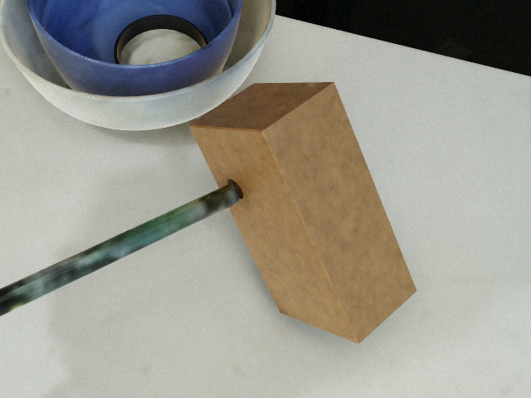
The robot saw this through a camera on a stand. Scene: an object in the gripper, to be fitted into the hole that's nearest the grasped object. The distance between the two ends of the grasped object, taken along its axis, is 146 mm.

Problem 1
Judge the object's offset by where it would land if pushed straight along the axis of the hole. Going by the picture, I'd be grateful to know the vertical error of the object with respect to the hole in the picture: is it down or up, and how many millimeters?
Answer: Down, 1.0 mm

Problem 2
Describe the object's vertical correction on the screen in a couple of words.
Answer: Move it up

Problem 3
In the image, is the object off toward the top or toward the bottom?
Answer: Bottom

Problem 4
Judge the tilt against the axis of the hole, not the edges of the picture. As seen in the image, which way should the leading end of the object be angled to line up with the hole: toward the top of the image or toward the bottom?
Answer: top

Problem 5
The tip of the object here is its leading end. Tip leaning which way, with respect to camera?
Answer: Away from the camera.

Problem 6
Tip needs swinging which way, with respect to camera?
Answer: Toward the camera.

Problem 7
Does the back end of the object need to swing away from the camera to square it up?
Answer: Yes

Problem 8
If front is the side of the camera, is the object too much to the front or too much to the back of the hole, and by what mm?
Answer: Too much to the back, 1.6 mm.

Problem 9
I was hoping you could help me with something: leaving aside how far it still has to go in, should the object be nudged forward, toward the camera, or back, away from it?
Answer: forward
